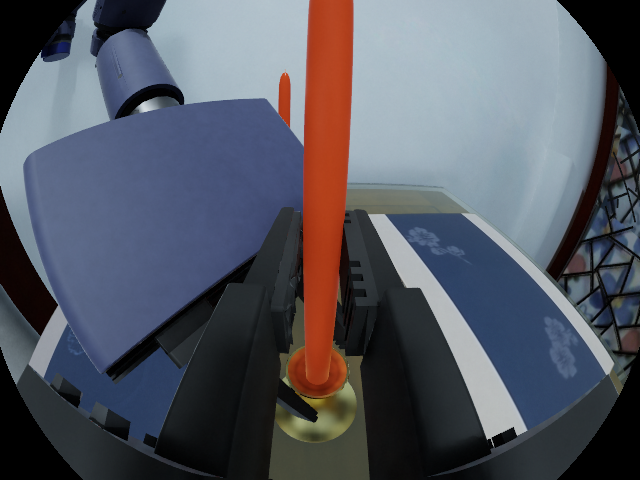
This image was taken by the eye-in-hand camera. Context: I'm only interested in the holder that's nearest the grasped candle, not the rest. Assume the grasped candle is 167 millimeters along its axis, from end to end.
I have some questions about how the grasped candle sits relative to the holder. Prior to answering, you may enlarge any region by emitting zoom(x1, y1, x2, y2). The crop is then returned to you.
zoom(260, 310, 390, 440)
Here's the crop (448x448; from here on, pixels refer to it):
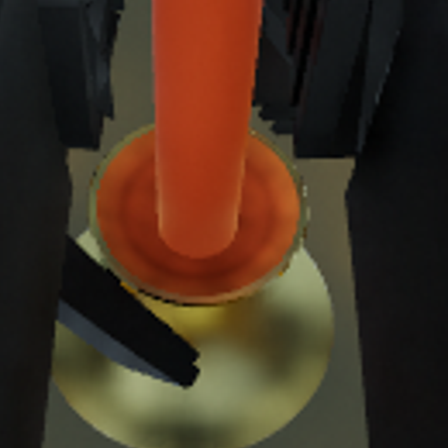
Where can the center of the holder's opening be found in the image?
[198, 204]
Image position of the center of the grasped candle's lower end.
[197, 227]
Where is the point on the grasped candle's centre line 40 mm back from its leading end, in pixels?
[204, 70]
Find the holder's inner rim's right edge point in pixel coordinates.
[295, 210]
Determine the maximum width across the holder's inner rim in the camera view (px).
195 px
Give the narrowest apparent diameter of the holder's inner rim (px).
167 px
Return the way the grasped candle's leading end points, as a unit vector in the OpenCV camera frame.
[-0.03, 0.87, 0.50]
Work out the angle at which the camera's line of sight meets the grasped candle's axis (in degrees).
27°
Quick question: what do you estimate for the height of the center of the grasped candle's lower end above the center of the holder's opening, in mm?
3.7 mm
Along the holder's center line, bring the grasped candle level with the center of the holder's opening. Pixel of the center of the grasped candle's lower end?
[196, 236]
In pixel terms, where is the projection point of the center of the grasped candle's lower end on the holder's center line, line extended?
[198, 194]
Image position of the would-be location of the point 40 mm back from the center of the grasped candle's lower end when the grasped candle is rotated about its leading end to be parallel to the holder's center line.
[209, 88]
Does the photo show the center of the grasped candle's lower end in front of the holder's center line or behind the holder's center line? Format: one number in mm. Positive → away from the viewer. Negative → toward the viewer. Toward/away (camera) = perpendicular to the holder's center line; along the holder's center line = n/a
-5.7
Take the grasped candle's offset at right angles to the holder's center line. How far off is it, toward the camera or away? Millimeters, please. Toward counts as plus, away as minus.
+5.7 mm
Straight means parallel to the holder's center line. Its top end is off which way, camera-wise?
Away from the camera.
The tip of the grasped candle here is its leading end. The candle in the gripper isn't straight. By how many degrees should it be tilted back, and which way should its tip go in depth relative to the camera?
3°, tip away from the camera
